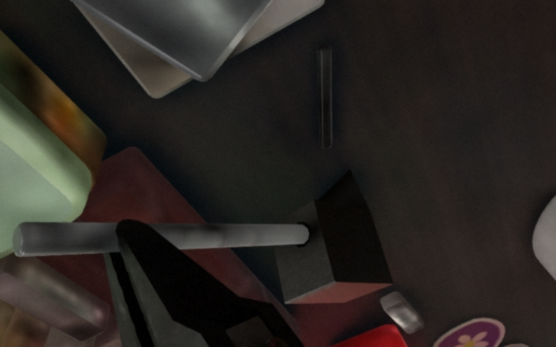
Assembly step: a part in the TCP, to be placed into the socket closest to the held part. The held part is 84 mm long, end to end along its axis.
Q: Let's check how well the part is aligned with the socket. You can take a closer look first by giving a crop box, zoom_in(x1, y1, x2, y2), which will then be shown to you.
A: zoom_in(210, 150, 340, 280)
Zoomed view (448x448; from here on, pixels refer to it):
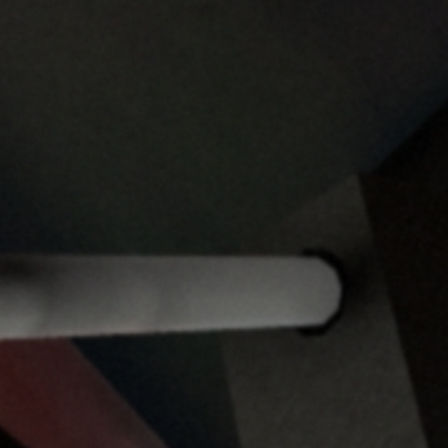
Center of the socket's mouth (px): (314, 291)
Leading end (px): (317, 291)
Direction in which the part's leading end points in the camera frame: [0.67, 0.10, 0.74]
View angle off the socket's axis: 45 degrees
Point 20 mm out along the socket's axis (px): (158, 270)
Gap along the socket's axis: 2.0 mm
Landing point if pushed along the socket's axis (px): (332, 293)

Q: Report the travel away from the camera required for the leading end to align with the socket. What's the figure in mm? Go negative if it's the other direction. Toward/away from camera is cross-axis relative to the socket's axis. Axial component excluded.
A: 2.4

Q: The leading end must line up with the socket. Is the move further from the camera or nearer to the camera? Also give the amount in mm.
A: Further, 2.4 mm

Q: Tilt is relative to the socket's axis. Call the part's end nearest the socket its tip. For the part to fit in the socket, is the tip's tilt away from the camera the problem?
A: Yes

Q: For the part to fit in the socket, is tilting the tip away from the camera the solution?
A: No
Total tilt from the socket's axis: 8 degrees
